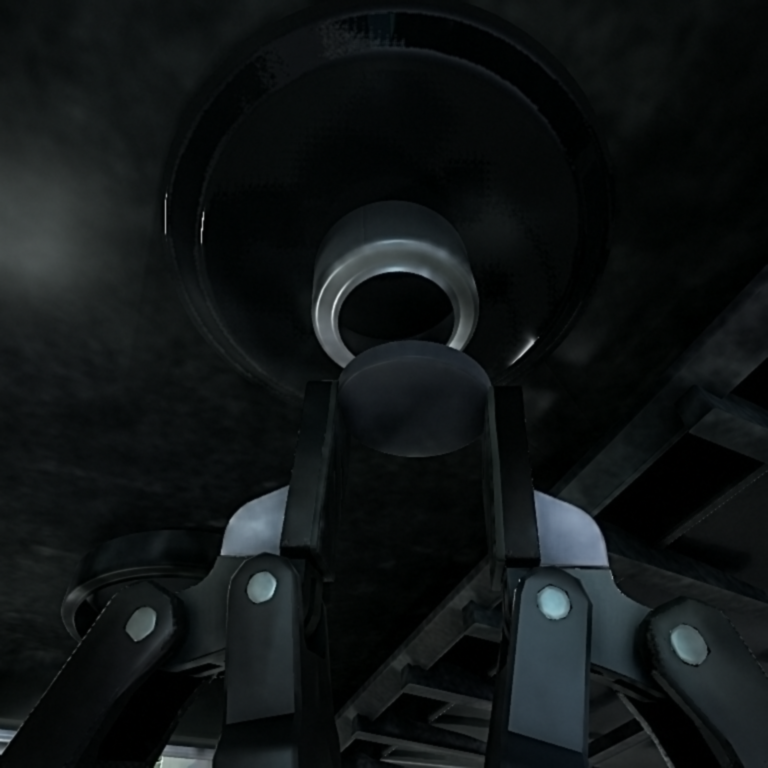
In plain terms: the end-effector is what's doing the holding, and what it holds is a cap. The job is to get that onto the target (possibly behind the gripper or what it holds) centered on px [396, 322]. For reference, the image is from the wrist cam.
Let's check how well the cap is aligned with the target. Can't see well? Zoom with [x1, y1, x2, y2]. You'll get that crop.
[190, 210, 530, 550]
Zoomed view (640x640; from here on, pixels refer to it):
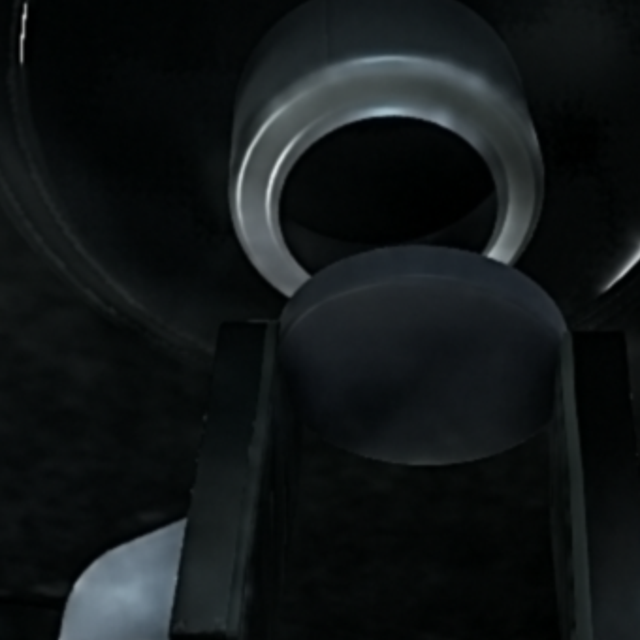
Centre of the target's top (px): (389, 212)
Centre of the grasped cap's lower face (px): (421, 346)
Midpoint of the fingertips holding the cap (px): (422, 359)
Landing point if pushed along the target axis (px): (404, 222)
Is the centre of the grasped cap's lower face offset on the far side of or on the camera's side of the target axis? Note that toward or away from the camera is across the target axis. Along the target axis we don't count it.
Far side
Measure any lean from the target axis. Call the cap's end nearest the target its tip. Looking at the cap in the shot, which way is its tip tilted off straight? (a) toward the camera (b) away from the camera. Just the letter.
a
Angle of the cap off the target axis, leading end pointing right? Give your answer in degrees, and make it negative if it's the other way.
7
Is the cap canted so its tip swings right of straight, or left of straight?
Right
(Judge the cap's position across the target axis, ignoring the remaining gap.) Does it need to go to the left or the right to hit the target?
left
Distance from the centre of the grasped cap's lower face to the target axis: 2.8 mm
